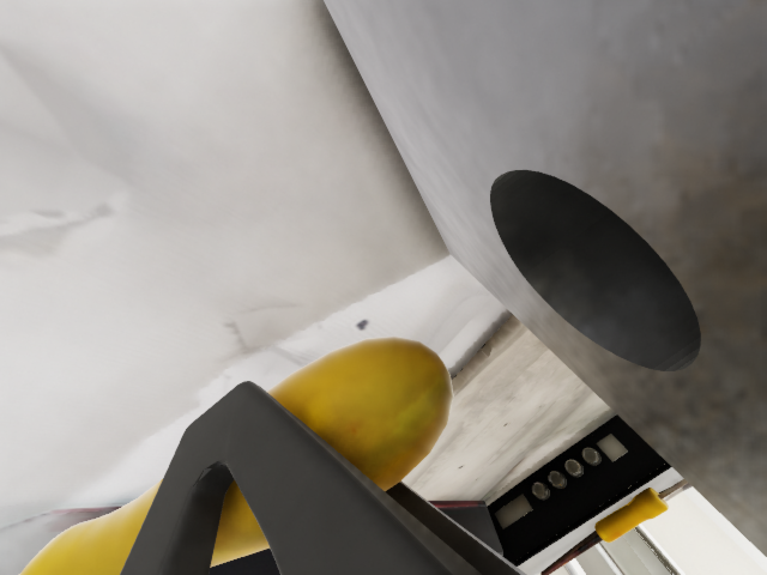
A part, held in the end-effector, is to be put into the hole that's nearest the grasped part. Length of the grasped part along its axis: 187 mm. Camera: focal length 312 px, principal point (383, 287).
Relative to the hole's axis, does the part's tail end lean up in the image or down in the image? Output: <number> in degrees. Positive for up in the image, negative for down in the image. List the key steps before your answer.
Leading end at (444, 363)
50 mm back along its center line: (237, 487)
If it were straight, that would be at (246, 507)
The difference has a component of 22.0 px up in the image
At about 5.16 px/mm, that's 22.0 / 5.16 = 4.3 mm
Its tail end leans asin(4.3 / 50) = 5° that way, so its leading end points down in the image
So: 5

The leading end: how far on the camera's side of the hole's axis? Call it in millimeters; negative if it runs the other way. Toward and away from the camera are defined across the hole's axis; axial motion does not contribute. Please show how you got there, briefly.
Leading end at (444, 363), hole at (567, 271)
Gap along the axis ≈ 20.6 mm
Pushed straight in, it lands at (532, 300)
Its miss has a component of 43.4 px farther from the camera
Scale that way ≈ 2.1 px/mm
Offset = 43.4 / 2.1 = 20.7 mm
So: -20.7

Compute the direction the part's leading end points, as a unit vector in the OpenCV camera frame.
[0.84, -0.53, -0.08]

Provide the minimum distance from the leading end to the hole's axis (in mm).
20.7 mm
